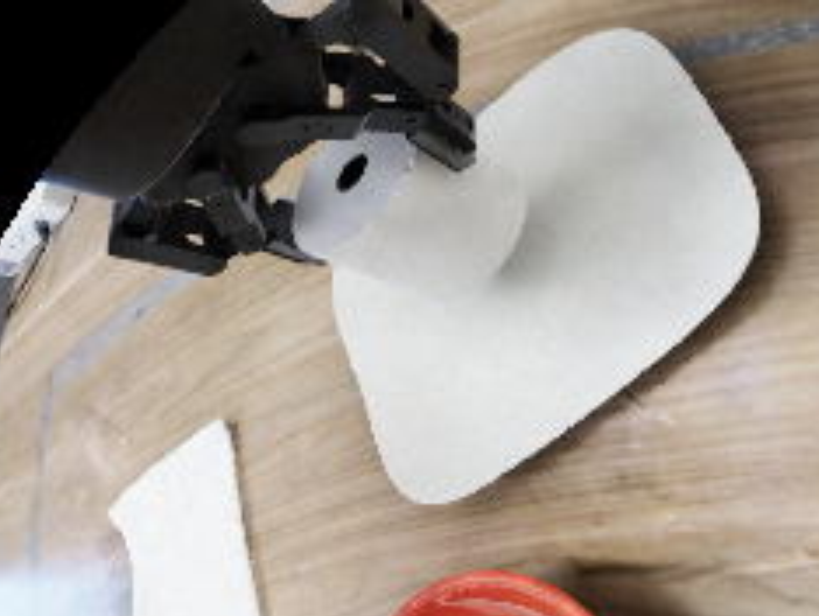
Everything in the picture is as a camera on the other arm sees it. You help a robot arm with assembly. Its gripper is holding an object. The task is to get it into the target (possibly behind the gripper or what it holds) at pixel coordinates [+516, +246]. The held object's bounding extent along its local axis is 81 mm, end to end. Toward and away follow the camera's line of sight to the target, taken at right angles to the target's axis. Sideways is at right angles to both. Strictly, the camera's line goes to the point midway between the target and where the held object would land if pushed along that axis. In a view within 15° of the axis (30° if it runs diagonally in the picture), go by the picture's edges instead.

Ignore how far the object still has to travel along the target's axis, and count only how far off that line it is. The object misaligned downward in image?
Yes
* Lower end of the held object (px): [464, 234]
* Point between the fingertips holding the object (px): [395, 199]
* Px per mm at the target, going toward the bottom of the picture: 2.2
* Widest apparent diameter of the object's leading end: 155 px
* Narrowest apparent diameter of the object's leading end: 91 px
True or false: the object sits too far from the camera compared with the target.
True
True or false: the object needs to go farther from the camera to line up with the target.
False
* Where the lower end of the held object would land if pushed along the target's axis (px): [486, 247]
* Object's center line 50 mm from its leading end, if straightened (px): [399, 194]
